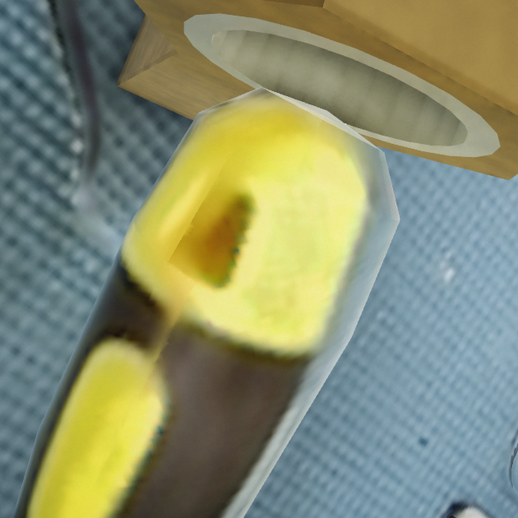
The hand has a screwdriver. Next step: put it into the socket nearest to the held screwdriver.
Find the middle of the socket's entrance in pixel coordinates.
[336, 92]

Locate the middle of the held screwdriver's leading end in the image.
[326, 110]

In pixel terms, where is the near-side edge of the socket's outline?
[350, 57]

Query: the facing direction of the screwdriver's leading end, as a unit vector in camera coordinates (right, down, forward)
[0.45, -0.88, -0.15]

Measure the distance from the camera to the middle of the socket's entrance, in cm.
7.3 cm

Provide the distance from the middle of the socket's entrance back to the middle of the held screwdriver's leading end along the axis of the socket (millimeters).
2.0 mm

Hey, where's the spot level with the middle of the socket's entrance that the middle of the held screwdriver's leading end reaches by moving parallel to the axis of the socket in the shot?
[334, 91]

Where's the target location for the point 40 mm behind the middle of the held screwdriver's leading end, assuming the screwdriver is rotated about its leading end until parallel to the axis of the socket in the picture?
[170, 498]

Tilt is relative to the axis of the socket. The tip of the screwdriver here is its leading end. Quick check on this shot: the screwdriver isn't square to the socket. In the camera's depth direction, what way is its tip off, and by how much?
Toward the camera, 11.2°

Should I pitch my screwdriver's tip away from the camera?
Yes.

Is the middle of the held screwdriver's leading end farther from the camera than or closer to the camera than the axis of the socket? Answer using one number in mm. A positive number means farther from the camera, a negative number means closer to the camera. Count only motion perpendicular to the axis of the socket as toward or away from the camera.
-0.3

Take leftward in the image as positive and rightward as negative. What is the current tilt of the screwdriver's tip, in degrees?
-5.5°

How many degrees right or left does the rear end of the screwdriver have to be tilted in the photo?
5.5° right.

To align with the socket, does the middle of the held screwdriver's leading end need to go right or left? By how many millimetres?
right, 0.2 mm
